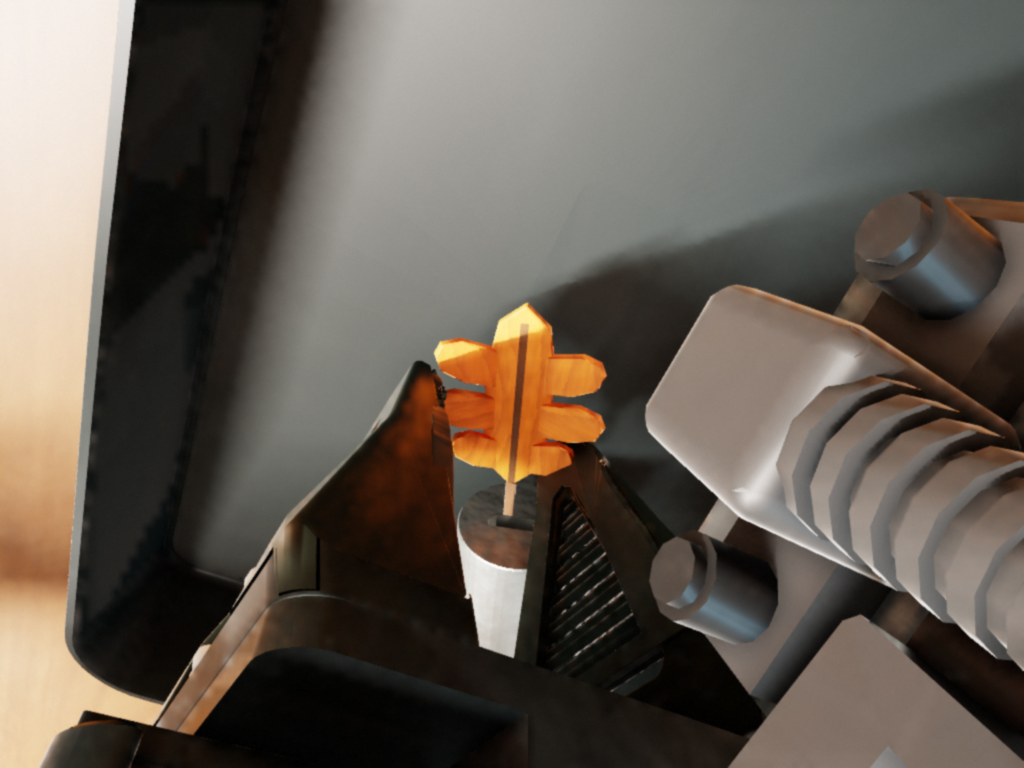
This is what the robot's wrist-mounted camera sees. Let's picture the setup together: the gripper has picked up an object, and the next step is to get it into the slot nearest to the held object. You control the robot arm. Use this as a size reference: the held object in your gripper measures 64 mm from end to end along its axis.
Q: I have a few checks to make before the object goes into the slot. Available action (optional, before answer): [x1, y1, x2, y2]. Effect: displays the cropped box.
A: [320, 310, 620, 610]
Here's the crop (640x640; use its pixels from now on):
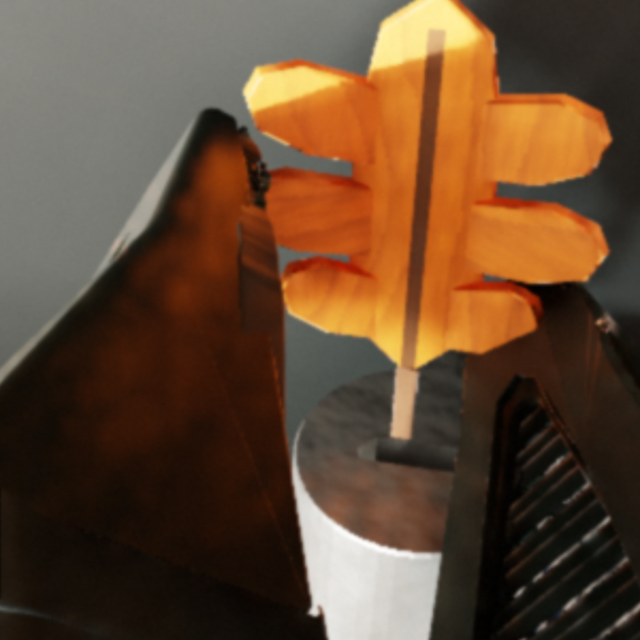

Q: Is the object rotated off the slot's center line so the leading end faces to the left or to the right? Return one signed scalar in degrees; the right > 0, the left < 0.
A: 1

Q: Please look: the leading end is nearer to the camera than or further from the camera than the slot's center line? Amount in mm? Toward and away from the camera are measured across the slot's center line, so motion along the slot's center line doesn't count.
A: further, 0.3 mm

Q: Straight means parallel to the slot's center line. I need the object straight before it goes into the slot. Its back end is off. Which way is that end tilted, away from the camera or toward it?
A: Toward the camera.

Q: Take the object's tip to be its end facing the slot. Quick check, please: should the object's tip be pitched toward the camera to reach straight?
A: Yes

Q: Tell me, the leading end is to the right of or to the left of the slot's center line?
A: left

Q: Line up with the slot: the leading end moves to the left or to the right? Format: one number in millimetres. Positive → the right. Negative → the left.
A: 2.4
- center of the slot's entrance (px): [420, 455]
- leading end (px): [402, 432]
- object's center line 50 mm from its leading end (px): [430, 113]
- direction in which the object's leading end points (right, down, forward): [-0.06, 0.72, 0.69]
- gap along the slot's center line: 2.9 mm
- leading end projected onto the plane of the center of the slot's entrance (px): [400, 450]
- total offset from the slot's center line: 2.4 mm
